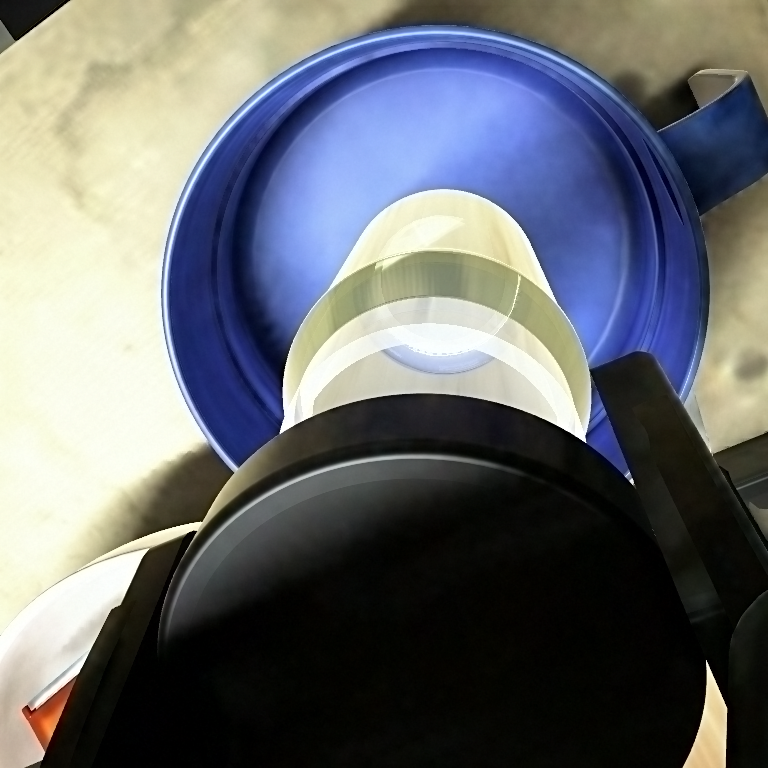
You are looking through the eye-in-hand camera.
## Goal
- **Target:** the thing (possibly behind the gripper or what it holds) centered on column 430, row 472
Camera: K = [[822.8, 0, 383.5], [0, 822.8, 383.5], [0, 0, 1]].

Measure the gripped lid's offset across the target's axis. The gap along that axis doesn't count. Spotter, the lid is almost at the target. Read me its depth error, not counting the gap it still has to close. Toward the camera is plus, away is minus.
-4.0 mm
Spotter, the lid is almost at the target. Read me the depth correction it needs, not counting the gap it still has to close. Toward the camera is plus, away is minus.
+4.0 mm
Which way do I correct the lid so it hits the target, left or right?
left
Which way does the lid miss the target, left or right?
right
